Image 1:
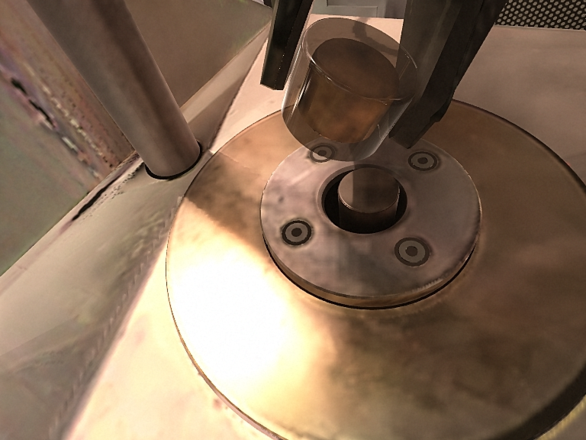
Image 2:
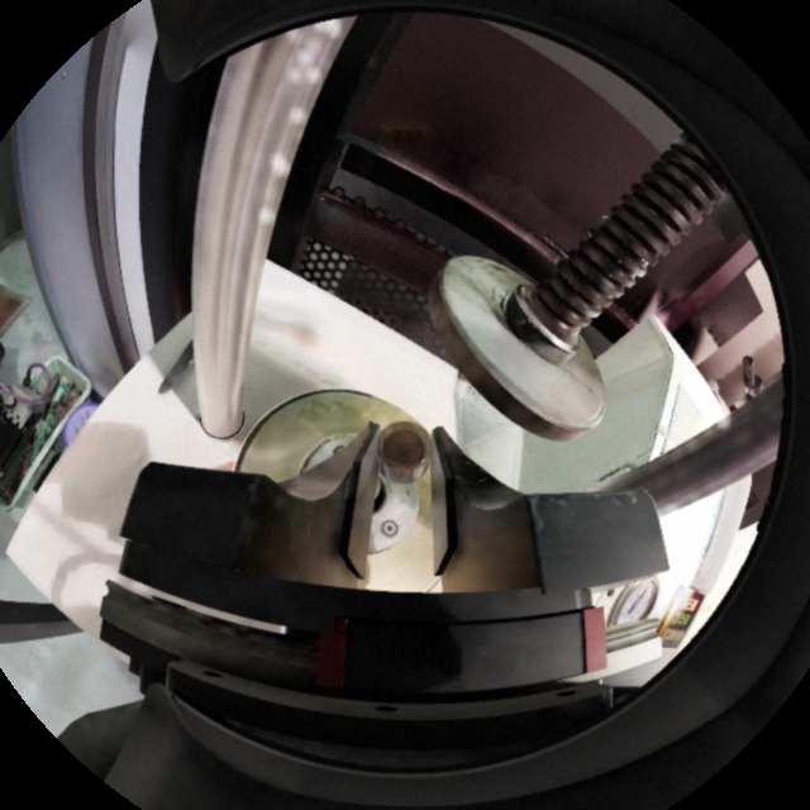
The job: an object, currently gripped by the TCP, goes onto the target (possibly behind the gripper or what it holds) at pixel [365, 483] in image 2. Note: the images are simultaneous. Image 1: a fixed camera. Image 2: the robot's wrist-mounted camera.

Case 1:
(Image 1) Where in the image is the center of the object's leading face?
(332, 120)
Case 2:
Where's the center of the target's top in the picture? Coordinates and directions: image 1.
(368, 188)
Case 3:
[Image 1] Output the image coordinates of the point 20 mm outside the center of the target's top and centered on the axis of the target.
(370, 136)
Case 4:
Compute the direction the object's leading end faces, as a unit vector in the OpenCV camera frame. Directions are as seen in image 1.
[-0.26, 0.47, 0.84]
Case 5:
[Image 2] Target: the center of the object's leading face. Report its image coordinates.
(403, 460)
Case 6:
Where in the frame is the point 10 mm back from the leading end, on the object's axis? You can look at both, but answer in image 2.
(403, 451)
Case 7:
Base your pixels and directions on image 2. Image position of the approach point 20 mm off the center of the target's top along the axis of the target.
(379, 471)
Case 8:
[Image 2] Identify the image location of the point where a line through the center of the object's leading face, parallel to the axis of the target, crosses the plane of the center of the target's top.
(381, 479)
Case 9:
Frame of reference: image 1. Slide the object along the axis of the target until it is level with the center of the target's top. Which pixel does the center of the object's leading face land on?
(337, 197)
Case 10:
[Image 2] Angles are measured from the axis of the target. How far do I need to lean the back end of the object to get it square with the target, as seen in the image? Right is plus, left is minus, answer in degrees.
25°
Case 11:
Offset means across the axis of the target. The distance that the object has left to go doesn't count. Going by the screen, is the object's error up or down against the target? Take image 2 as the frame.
The error is up on the screen.
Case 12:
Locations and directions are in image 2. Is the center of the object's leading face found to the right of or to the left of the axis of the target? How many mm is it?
9 mm right
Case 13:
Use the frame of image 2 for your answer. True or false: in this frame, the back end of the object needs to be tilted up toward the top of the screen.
False
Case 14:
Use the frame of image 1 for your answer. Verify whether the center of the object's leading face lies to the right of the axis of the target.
No
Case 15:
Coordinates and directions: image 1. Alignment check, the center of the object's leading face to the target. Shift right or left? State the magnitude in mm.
9 mm right
